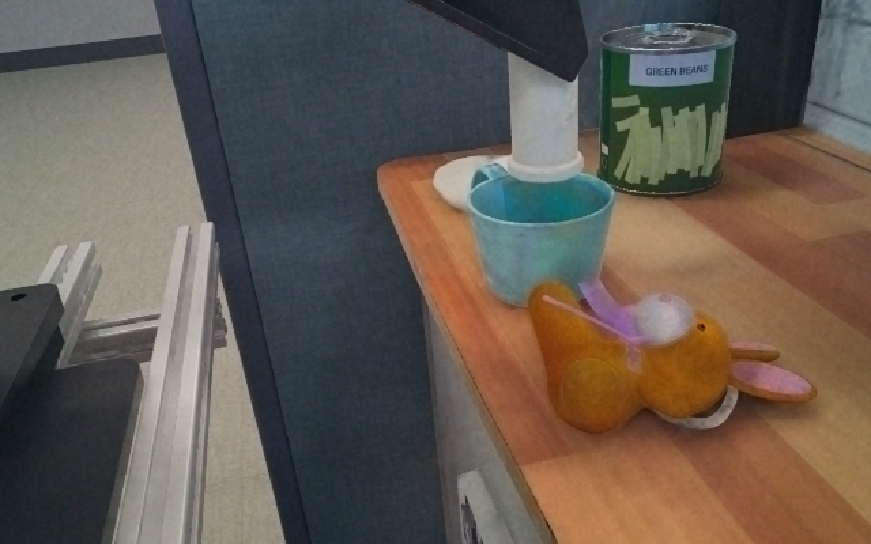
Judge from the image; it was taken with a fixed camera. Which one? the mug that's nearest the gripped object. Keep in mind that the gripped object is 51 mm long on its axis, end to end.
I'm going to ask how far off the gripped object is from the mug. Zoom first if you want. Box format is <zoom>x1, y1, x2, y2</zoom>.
<zoom>410, 50, 680, 320</zoom>
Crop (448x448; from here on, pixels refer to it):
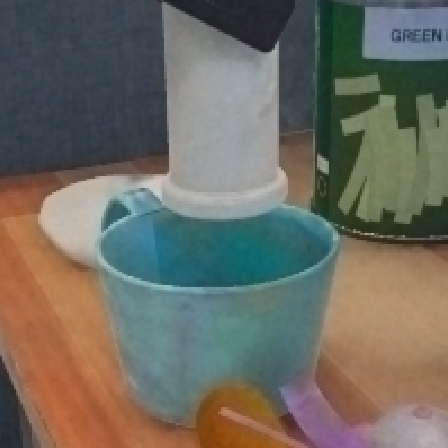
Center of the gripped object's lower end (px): [224, 198]
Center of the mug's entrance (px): [215, 240]
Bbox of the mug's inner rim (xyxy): [101, 200, 333, 287]
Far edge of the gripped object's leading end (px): [223, 176]
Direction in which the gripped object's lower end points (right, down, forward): [0.09, 0.87, 0.48]
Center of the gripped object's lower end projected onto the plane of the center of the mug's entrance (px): [224, 238]
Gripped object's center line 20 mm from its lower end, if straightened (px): [222, 115]
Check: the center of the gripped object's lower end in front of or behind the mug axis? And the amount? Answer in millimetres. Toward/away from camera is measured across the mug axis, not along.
1 mm behind
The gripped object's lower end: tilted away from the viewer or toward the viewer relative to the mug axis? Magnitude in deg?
1.4 deg away
